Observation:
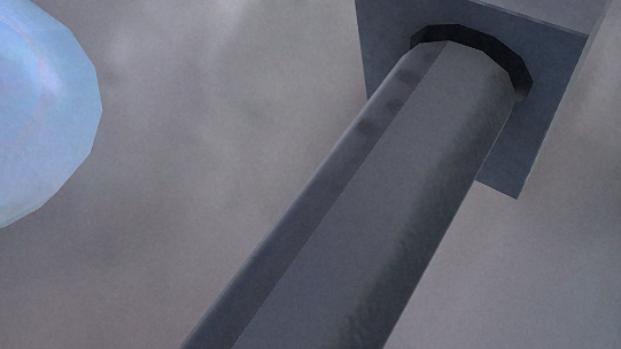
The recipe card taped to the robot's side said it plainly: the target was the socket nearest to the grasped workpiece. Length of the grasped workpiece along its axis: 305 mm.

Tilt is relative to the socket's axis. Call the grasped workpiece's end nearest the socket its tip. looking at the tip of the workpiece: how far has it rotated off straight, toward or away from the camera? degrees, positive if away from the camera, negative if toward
+11°
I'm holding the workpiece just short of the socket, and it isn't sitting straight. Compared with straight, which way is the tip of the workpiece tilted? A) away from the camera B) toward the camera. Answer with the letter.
A
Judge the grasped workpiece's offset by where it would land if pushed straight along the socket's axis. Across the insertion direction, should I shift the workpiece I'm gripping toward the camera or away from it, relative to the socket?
I should shift it toward the camera.
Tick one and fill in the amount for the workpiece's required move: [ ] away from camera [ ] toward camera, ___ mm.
Toward camera, 3.7 mm
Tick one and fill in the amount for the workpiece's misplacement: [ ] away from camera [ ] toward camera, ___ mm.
Away from camera, 3.7 mm
